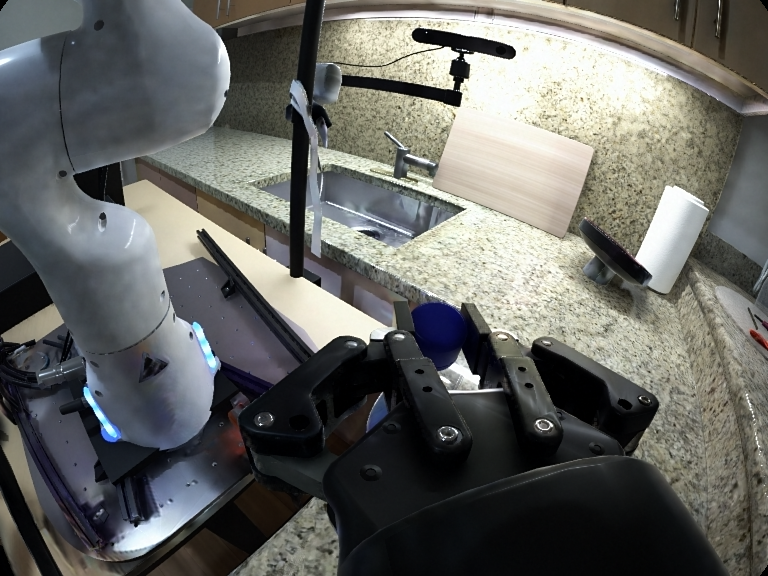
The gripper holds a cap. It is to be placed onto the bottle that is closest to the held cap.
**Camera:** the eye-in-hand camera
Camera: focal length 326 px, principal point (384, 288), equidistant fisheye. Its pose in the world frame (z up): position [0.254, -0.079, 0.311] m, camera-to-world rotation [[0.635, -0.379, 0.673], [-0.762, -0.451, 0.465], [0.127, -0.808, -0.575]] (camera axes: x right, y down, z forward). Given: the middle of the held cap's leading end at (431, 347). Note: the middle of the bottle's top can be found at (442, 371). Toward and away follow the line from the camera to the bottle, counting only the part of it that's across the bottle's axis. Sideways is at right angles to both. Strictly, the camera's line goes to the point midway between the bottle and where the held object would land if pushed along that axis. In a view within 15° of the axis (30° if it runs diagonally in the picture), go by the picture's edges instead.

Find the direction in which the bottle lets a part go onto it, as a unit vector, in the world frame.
[0.00, 0.00, -1.00]
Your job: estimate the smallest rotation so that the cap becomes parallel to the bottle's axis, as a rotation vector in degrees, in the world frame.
[-4, 12, 0]
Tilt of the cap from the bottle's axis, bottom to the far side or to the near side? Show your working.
If it were straight, the cap would be seen about 47° from end-on
It's seen about 35° from end-on
Its top leans 47 - 35 = 12° to the near side, so its bottom points to the far side
So: far side
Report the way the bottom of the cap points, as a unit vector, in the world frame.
[0.20, 0.06, -0.98]
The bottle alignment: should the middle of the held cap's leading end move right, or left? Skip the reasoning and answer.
right
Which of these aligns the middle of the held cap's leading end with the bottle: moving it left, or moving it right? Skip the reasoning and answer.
right
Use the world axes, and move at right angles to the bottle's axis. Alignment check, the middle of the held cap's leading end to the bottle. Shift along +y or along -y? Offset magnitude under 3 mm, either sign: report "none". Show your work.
Move right ≈ 9.8 mm, along [0.32, -0.95, 0.00]
Move to the far side ≈ -1.4 mm, along [0.95, 0.32, 0.00]
y: 9.8 × -0.95 + -1.4 × 0.32 = -9.8 mm
So: -y
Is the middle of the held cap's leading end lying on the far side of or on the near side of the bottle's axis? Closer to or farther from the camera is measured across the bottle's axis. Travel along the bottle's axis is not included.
far side
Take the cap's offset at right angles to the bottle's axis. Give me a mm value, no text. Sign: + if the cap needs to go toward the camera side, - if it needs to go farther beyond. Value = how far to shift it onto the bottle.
1.4
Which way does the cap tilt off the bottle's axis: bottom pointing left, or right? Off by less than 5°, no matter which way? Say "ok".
ok
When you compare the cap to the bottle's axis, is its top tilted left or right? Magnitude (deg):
0°
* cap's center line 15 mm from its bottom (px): (436, 330)
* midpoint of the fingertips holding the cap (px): (432, 319)
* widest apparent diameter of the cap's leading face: 56 px
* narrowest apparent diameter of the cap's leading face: 46 px
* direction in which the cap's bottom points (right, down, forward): [-0.04, 0.69, 0.73]
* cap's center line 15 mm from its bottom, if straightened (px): (438, 326)
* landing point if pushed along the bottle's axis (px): (426, 364)
